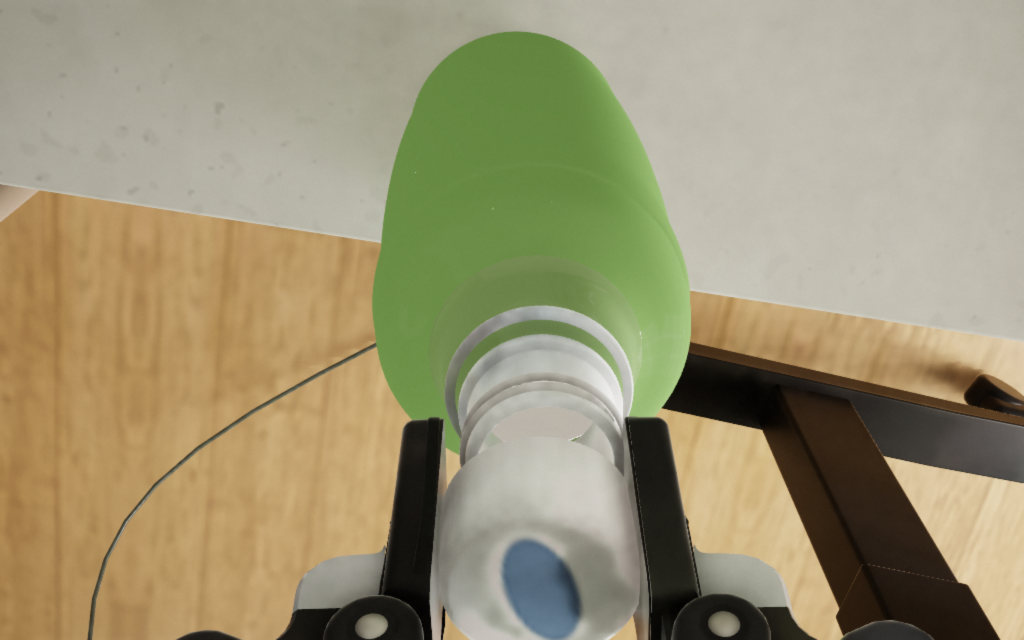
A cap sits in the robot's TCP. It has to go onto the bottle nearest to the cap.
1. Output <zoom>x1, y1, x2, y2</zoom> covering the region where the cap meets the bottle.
<zoom>380, 320, 700, 640</zoom>
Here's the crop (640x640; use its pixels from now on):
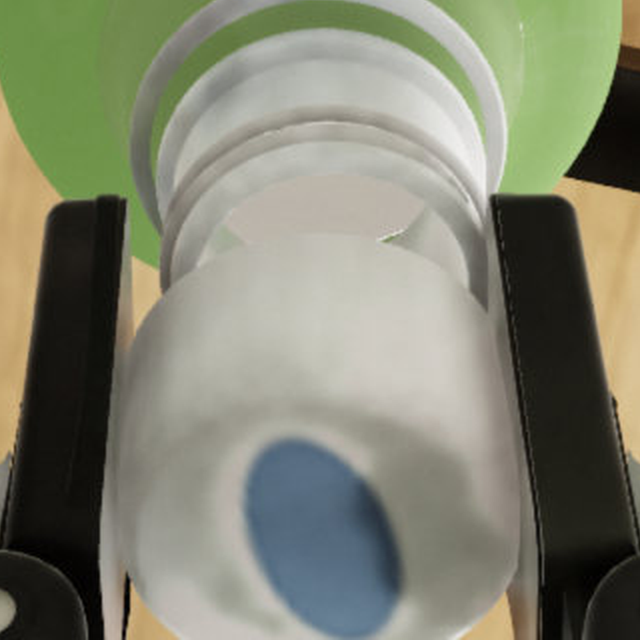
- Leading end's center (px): [315, 387]
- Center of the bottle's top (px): [331, 296]
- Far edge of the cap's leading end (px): [325, 530]
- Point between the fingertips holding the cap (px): [312, 283]
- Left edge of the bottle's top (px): [169, 307]
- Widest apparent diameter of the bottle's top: 325 px
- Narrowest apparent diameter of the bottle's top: 275 px
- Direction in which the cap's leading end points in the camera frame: [-0.01, -0.50, 0.87]
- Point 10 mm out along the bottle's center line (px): [337, 368]
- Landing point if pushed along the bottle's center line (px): [312, 345]
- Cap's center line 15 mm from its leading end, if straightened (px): [322, 507]
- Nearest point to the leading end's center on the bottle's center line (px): [334, 338]
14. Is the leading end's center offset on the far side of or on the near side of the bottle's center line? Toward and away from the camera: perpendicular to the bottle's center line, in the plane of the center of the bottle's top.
Far side
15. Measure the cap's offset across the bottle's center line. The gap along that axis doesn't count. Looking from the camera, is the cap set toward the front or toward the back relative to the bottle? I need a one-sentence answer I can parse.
It is set toward the back.
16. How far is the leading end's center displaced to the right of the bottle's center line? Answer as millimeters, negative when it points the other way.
-1.8
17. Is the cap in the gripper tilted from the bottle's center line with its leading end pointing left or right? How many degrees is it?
0°
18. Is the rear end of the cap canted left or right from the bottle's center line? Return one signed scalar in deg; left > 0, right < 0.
0
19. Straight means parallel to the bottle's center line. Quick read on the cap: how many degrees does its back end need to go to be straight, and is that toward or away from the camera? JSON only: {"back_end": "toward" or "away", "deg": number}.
{"back_end": "toward", "deg": 5}
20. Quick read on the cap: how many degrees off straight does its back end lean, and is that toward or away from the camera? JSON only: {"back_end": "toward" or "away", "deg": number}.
{"back_end": "away", "deg": 5}
